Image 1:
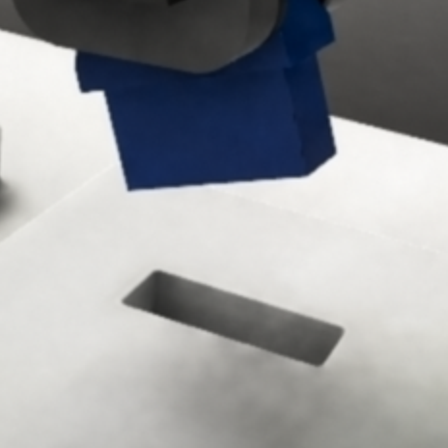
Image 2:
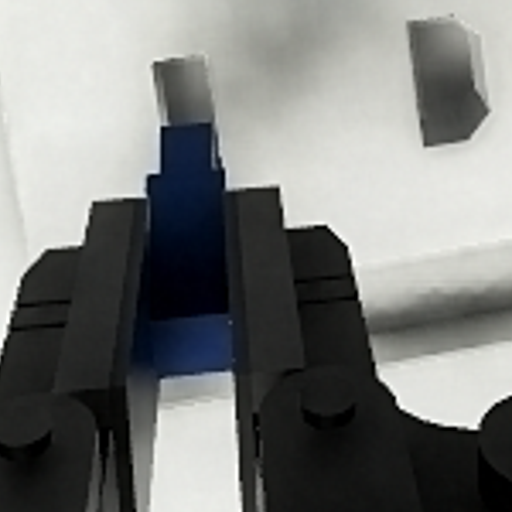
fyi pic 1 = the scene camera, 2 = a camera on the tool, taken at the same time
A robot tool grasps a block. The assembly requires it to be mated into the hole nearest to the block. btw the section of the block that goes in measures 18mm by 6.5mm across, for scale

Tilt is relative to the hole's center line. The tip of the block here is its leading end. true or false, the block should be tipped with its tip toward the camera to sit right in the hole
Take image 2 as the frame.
false

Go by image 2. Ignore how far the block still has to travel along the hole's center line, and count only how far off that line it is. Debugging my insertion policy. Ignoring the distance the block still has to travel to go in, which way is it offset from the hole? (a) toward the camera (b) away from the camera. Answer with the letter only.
b

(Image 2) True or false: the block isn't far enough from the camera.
False

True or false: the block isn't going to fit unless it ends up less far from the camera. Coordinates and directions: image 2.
True

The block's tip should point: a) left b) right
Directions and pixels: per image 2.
b

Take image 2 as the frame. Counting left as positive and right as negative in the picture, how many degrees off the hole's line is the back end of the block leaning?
-3°

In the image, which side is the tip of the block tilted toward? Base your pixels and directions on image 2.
Left

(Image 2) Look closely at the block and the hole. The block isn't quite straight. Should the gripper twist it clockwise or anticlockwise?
anticlockwise

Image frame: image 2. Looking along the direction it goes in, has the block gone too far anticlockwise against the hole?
No

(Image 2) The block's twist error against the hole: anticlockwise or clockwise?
The twist error is clockwise.

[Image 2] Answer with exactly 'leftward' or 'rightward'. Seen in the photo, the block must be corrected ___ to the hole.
leftward

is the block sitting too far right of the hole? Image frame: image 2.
yes

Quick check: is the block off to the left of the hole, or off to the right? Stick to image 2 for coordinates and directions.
It's off to the right.
